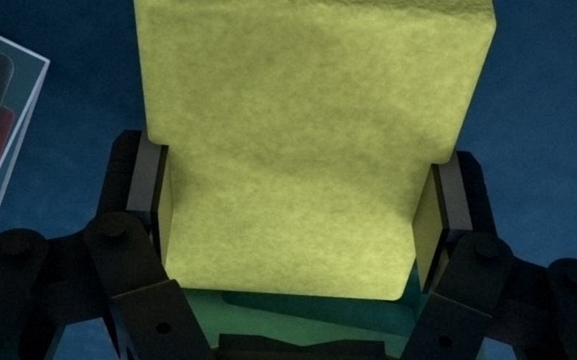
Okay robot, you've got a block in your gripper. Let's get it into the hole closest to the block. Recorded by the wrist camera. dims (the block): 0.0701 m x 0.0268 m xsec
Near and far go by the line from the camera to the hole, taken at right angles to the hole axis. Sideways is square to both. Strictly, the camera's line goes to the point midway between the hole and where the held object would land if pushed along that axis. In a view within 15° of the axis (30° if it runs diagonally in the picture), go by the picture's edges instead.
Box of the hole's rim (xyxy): [220, 230, 445, 344]
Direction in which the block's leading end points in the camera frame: [-0.08, 0.56, 0.82]
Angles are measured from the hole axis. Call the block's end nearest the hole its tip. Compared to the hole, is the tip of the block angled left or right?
Right.
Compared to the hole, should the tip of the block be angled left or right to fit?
Left.
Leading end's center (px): (284, 261)
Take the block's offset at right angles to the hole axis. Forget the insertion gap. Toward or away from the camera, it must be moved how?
Away from the camera
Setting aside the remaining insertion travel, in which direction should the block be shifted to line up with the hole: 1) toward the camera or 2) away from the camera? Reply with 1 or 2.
2
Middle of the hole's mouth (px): (335, 287)
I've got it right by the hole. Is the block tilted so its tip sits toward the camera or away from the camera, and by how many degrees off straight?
Tip away from the camera, 8°
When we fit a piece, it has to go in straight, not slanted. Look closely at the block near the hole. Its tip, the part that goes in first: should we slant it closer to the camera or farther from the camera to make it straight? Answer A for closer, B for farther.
A
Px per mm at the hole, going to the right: 3.2
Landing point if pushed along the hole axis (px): (277, 277)
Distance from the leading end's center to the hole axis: 1.92 cm
